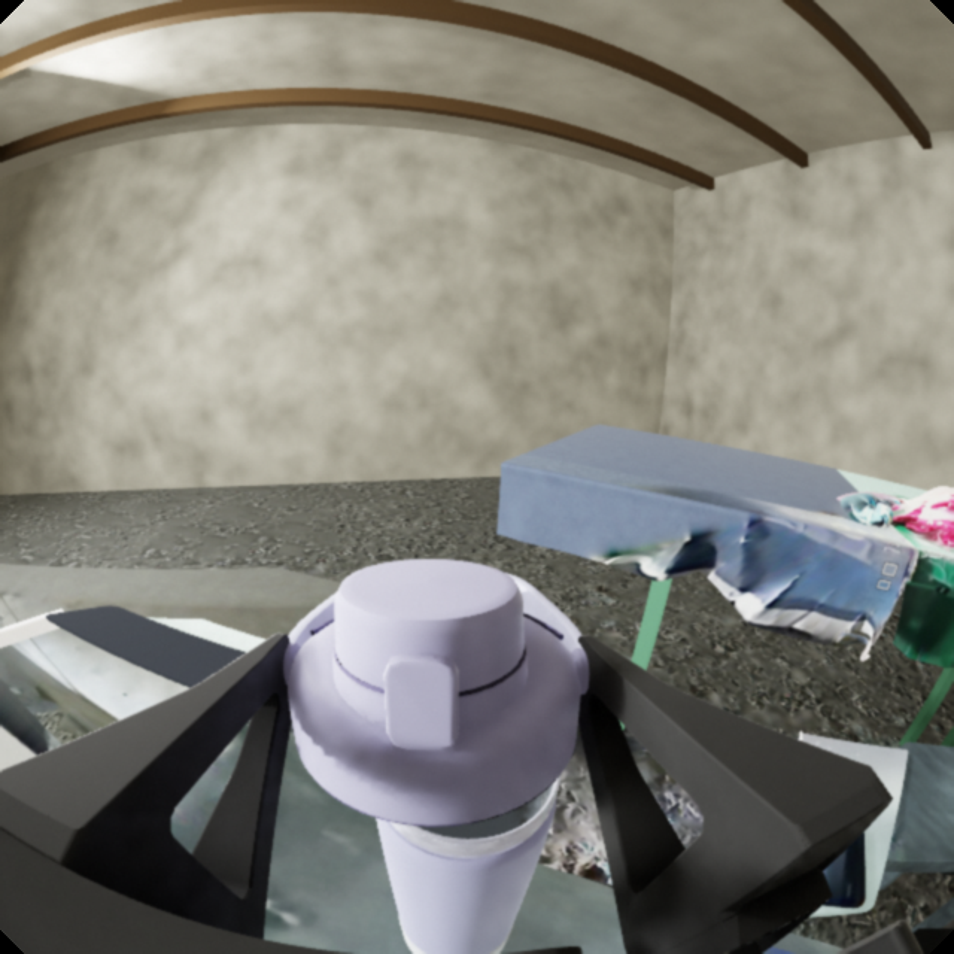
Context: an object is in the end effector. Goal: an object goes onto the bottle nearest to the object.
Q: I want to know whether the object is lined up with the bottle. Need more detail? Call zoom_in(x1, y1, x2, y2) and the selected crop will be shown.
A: zoom_in(120, 330, 700, 910)
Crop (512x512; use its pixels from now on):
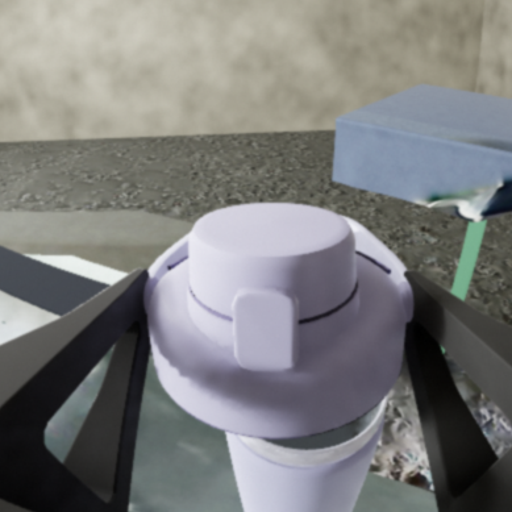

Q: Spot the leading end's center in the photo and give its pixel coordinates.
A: [278, 351]

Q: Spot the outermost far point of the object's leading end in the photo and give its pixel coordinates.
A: [284, 293]

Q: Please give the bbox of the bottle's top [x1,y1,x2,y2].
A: [223, 328, 388, 453]

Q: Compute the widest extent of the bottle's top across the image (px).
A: 166 px

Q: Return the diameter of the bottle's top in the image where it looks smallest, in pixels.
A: 124 px

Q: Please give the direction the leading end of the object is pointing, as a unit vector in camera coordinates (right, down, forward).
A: [-0.01, 0.99, 0.11]

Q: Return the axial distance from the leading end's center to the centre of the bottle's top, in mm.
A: 41 mm

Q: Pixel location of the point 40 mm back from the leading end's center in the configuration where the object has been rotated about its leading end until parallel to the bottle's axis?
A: [278, 236]

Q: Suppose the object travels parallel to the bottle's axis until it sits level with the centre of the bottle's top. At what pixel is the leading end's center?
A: [278, 423]

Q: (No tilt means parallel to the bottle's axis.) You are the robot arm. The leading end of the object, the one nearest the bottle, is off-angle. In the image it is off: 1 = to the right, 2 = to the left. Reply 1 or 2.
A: 1

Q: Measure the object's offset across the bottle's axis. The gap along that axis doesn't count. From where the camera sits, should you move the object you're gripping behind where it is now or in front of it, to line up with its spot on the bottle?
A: Behind

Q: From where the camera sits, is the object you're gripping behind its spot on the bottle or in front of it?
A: In front

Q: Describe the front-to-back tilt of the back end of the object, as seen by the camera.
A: Leaning away from the camera

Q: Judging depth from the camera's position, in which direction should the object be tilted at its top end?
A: Toward the camera's position
